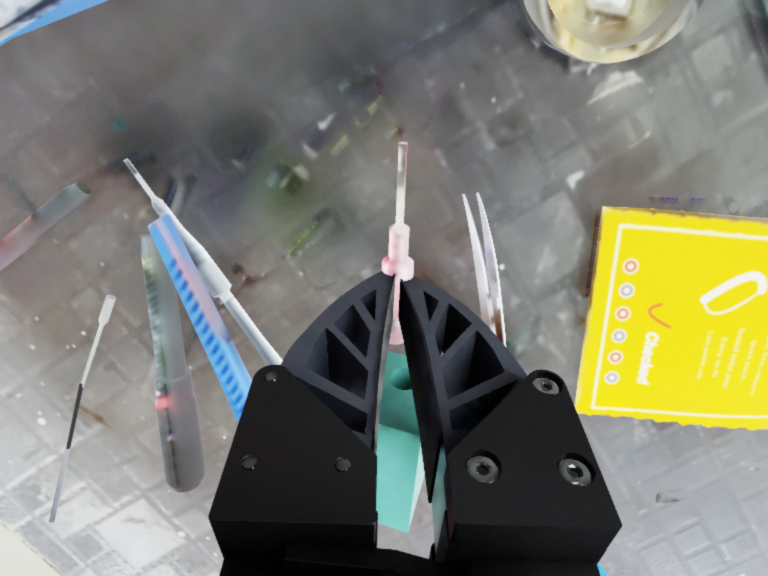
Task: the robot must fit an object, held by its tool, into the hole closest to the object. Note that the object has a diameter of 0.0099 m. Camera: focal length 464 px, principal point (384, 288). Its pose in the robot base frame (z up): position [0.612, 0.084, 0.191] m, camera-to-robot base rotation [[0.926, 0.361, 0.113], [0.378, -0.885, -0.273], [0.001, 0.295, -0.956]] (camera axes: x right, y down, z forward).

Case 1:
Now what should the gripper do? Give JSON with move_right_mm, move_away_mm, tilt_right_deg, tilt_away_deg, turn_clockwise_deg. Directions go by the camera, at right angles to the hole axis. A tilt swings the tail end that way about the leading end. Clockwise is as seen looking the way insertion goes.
{"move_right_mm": 4.6, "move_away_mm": -3.0, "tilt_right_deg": 1, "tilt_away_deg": -1, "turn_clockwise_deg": 0}

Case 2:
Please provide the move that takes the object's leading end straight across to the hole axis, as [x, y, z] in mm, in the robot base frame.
[4.4, 0.5, 3.2]

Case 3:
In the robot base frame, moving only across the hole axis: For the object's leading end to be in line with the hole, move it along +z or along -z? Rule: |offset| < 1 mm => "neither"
+z

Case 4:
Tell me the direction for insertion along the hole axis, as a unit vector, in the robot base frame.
[0.32, -0.90, -0.29]
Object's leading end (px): (394, 335)
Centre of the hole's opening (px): (404, 378)
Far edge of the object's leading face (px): (395, 326)
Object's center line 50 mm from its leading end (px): (400, 197)
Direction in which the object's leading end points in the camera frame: [-0.02, 0.83, 0.55]

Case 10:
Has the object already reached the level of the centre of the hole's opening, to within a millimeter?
No
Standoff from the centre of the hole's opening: 17.3 mm
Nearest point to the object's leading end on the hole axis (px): (407, 341)
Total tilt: 2°
